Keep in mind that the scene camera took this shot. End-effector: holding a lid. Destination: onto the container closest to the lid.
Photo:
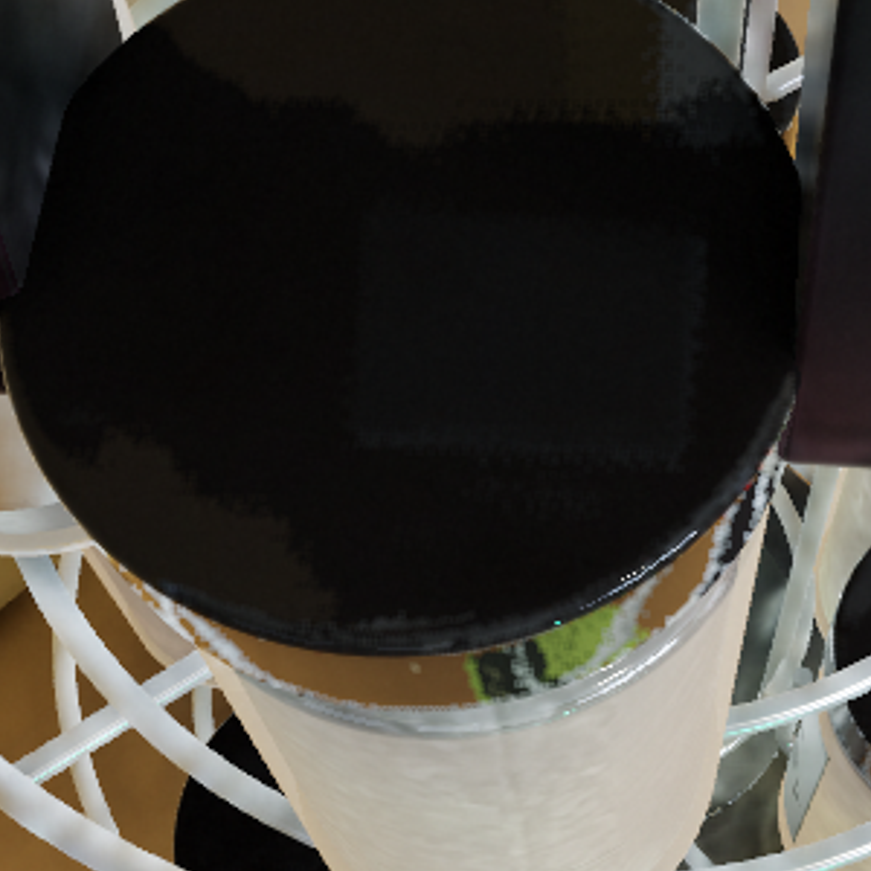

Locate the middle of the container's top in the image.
(455, 420)
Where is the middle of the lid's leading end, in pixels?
(436, 355)
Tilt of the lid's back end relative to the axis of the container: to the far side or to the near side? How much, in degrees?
near side, 4°
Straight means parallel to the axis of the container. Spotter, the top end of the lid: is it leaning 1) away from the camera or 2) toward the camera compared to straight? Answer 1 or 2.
2
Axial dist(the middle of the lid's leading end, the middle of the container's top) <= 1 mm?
no
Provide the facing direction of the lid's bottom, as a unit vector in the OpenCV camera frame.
[-0.05, 0.37, 0.93]
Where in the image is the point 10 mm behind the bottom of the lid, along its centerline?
(417, 278)
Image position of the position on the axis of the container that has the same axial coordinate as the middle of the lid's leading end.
(443, 343)
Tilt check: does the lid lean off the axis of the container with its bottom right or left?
right
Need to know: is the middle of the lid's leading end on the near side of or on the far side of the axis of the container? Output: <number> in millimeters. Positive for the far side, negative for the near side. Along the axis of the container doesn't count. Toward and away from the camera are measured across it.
-0.8
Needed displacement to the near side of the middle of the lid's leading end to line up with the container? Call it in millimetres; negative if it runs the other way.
-0.8
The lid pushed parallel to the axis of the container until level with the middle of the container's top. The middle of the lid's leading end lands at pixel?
(449, 431)
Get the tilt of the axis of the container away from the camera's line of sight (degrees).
28°
